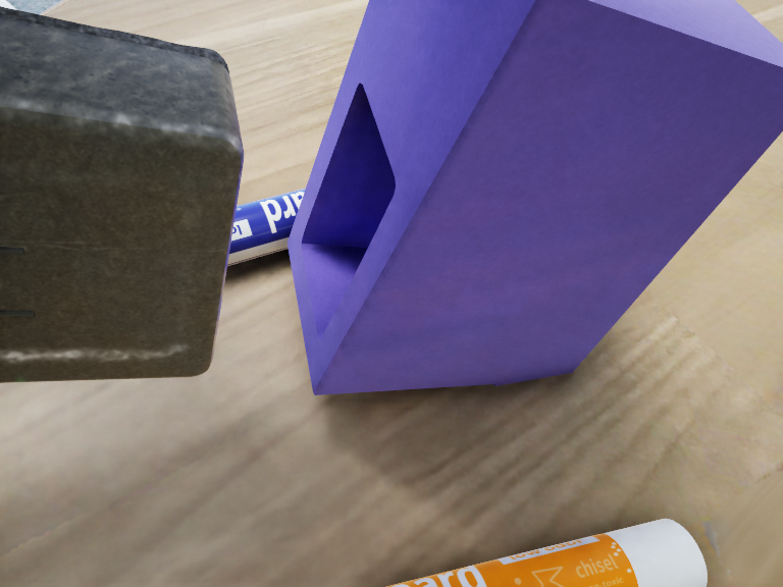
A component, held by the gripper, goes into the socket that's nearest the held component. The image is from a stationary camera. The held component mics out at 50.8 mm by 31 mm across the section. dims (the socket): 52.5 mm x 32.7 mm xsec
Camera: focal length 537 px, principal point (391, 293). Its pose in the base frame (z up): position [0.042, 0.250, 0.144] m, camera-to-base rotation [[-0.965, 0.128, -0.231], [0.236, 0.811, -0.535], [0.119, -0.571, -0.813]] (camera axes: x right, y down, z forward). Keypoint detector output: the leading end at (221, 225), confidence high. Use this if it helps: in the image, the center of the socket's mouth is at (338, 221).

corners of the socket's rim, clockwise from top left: (360, 76), (398, 188), (319, 343), (300, 242)
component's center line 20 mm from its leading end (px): (92, 215)
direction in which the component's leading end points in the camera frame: [0.91, 0.03, 0.41]
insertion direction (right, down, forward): [0.90, 0.02, 0.43]
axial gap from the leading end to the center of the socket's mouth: 27.6 mm
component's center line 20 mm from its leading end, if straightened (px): (92, 215)
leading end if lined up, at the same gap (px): (210, 210)
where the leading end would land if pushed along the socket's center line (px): (364, 235)

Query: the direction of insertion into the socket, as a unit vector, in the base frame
[-0.97, 0.00, -0.25]

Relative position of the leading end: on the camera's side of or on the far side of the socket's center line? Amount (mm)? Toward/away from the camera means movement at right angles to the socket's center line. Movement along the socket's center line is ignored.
16.3 mm to the camera's side

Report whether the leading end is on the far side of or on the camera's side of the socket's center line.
camera's side

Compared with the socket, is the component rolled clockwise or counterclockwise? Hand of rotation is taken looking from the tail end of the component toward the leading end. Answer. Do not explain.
counterclockwise

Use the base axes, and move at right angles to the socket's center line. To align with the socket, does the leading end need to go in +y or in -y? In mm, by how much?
13.1 mm -y

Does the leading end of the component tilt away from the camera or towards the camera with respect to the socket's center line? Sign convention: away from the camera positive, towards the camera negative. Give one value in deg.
-1

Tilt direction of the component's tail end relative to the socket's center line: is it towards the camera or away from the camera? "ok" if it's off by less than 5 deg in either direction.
ok

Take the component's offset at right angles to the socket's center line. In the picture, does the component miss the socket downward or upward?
It misses downward in the picture.

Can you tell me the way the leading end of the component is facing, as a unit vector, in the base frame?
[-0.97, 0.02, -0.24]

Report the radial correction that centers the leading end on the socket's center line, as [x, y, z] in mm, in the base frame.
[2.5, -13.1, -9.7]

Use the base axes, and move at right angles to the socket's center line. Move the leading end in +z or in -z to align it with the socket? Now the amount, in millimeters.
9.7 mm -z
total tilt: 1 deg
